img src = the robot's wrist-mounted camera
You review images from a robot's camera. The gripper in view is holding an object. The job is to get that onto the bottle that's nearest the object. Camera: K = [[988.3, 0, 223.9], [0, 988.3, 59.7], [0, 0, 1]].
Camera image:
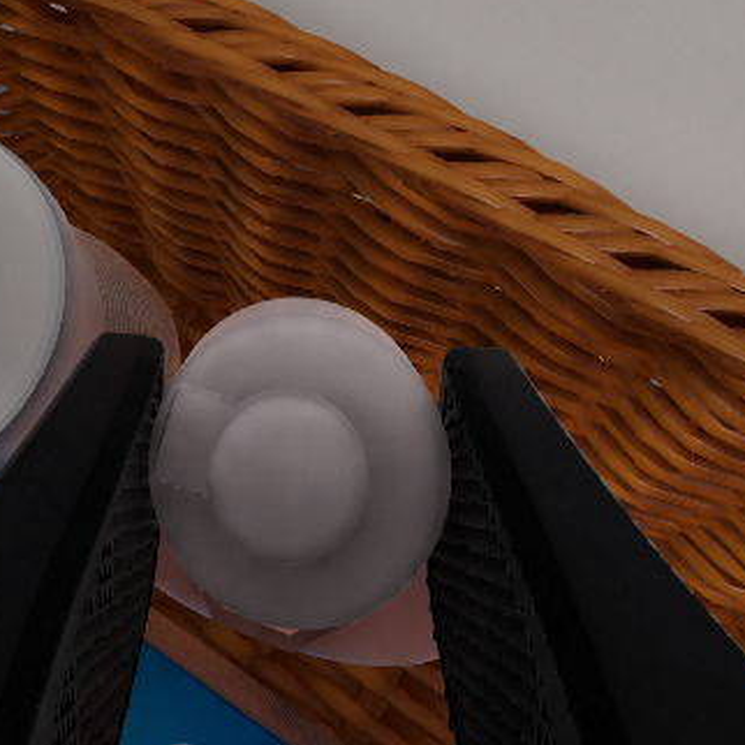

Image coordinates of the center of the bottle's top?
(282, 536)
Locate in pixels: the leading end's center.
(297, 429)
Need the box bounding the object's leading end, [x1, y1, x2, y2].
[167, 295, 430, 568]
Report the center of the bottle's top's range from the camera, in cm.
10.8 cm
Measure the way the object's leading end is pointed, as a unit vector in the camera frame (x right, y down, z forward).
[0.07, 0.13, 0.99]
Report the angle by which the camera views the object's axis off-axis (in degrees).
13
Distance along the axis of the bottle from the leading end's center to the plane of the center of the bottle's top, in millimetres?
Unclear from nearly end-on: about 0 to 12 mm. A side view would settle it.
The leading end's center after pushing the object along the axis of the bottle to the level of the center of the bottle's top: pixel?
(298, 430)
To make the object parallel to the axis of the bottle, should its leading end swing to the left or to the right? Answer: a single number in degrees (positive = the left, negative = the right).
-1
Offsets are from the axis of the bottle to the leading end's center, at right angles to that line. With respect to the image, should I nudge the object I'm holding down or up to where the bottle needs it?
down
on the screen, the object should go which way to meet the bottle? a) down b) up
a
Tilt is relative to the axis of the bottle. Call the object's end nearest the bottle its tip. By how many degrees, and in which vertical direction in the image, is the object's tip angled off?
14° up
